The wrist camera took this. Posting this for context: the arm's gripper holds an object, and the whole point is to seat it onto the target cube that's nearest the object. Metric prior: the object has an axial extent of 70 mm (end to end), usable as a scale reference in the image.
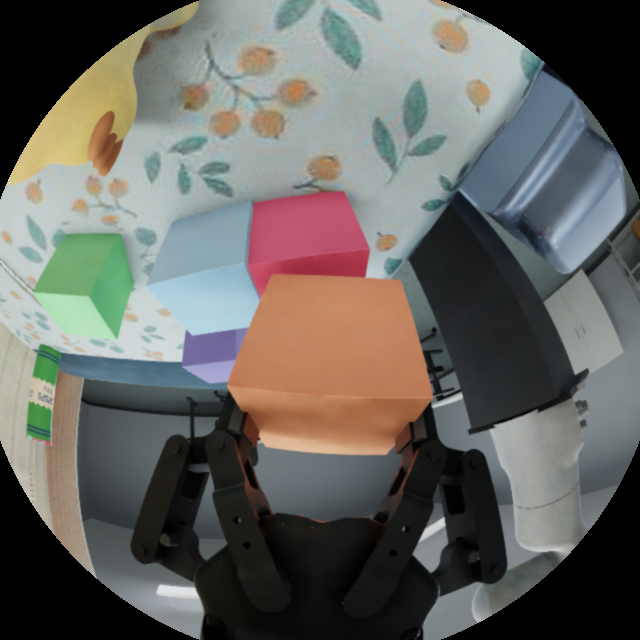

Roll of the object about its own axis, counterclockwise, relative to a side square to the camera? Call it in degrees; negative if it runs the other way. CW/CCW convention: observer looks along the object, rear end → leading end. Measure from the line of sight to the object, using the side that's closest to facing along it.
0

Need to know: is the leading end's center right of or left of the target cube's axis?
Right

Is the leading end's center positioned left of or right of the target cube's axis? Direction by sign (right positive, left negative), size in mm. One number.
10

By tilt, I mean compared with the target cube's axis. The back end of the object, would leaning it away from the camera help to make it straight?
Yes

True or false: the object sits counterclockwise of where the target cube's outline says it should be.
False.

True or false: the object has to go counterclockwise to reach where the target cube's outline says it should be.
True.

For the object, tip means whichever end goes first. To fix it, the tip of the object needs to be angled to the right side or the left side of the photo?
It needs to be angled to the left side.
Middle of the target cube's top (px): (313,293)
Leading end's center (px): (334,323)
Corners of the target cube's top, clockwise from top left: (246,265), (371,248), (359,313), (272,326)
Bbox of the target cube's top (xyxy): [246, 248, 371, 326]
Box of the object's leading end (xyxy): [271, 273, 400, 360]
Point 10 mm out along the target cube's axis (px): (315,305)
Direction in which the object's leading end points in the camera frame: [0.08, -0.68, 0.73]

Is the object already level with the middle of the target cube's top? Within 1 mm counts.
No
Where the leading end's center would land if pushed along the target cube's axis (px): (327,292)
